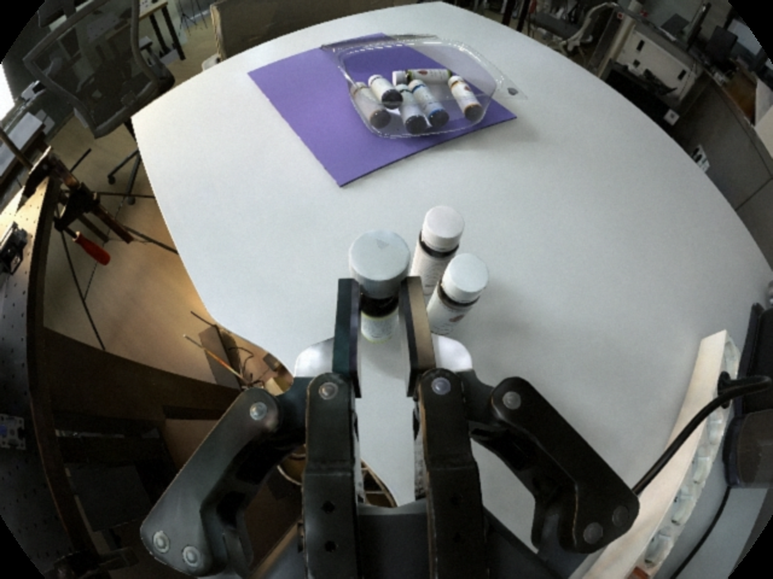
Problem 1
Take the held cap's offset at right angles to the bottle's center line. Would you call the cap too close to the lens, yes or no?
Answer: Yes

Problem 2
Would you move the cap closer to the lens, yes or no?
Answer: No
